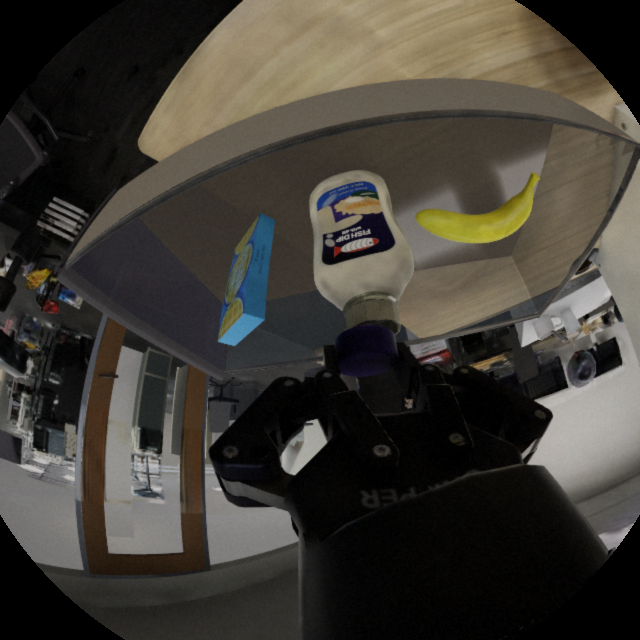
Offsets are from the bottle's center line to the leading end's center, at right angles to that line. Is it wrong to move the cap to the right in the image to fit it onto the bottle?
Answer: No

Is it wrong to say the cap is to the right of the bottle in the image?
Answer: Yes

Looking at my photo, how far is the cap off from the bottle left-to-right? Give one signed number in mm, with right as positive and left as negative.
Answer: -7.6 mm

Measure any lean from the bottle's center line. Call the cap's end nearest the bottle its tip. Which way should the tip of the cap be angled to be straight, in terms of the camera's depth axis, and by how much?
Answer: Toward the camera, 4°

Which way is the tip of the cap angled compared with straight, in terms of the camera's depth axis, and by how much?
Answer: Away from the camera, 4°

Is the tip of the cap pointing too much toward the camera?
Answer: No
